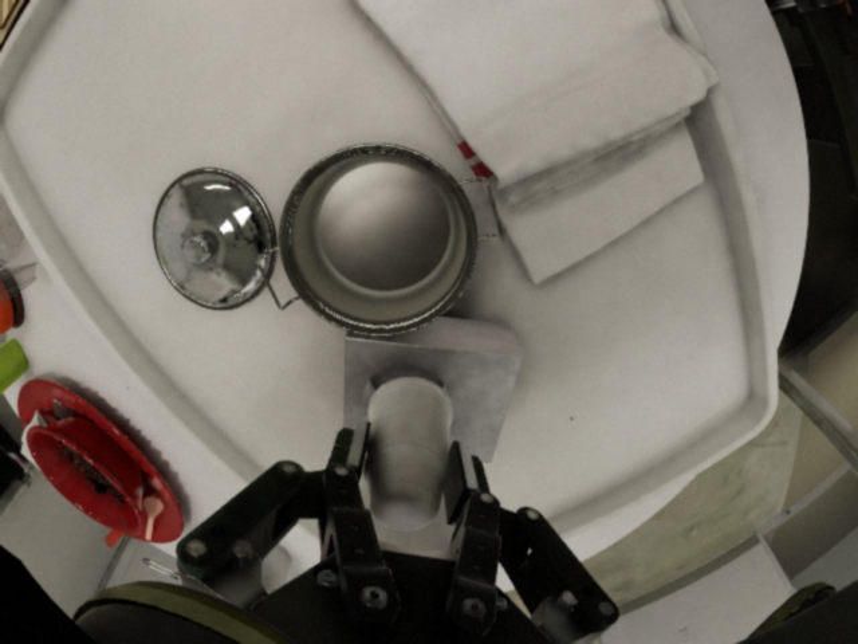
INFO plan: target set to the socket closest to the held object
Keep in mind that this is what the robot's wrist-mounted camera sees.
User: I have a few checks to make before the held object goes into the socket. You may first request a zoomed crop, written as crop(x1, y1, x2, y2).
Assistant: crop(250, 260, 540, 550)
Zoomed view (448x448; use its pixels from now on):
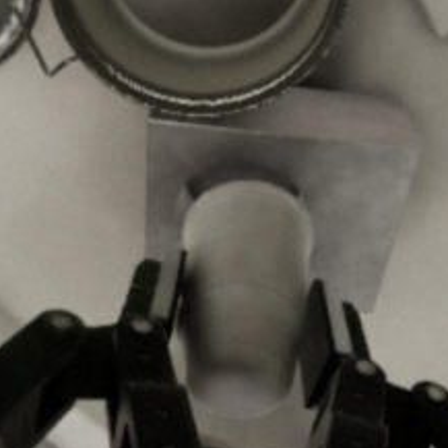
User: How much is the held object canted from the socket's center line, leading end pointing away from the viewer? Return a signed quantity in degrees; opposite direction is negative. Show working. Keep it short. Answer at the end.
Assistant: If it were straight, the held object would be seen about 40° from end-on
It's seen about 36° from end-on
Its rear end leans 40 - 36 = 4° toward the viewer, so its leading end points away from the viewer
Final answer: 4
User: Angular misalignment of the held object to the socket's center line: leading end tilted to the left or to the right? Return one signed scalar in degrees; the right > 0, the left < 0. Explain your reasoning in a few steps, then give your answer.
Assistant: Leading end at (248, 235)
50 mm back along its center line: (243, 336)
If it were straight, that would be at (242, 344)
The difference has a component of 0.4 px to the right
At about 3.51 px/mm, that's 0.4 / 3.51 = 0.1 mm
Its rear end leans asin(0.1 / 50) = 0° that way
Final answer: 0
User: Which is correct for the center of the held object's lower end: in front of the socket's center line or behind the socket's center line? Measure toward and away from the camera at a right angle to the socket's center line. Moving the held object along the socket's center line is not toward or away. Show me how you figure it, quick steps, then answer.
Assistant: Leading end at (248, 235), socket at (240, 216)
Gap along the axis ≈ 16.5 mm
Pushed straight in, it lands at (249, 207)
Its miss has a component of 9.8 px toward the viewer
Scale that way ≈ 2.12 px/mm
Offset = 9.8 / 2.12 = 4.6 mm
Final answer: in front
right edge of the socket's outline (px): (306, 220)
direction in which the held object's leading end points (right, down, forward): [-0.01, -0.38, 0.92]
